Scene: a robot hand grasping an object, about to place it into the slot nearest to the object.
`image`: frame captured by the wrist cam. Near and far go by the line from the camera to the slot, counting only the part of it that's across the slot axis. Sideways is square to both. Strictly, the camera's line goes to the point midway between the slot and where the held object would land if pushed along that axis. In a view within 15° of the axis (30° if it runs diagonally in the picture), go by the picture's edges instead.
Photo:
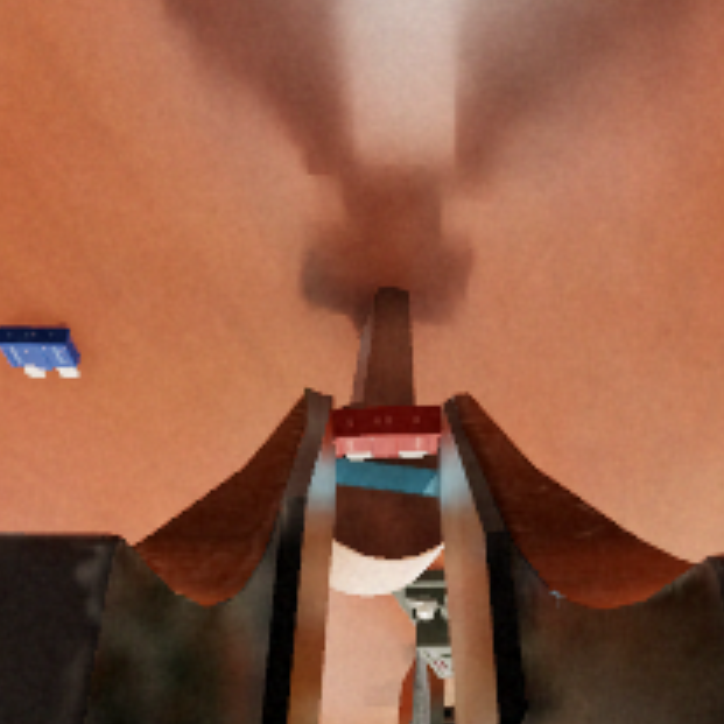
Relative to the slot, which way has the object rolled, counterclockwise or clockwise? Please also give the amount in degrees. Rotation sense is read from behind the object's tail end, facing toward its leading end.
Counterclockwise, 5 deg
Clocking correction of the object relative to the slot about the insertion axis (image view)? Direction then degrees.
CW 5 deg
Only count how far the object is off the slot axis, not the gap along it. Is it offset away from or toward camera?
Away
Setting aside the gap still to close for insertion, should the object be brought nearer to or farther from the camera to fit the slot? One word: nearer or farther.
nearer
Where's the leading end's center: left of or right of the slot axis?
Left
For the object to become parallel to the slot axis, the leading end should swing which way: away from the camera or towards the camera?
Towards
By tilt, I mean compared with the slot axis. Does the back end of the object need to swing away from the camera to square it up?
Yes
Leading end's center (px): (385, 456)
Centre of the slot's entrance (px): (386, 476)
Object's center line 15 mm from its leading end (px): (383, 430)
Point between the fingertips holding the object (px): (384, 387)
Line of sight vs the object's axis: 17 deg
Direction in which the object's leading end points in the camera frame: [0.07, 0.34, 0.94]
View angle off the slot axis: 27 deg
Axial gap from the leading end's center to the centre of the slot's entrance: 1.6 mm
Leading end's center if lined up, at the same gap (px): (387, 473)
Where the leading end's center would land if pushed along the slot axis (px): (384, 459)
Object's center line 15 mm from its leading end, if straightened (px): (404, 419)
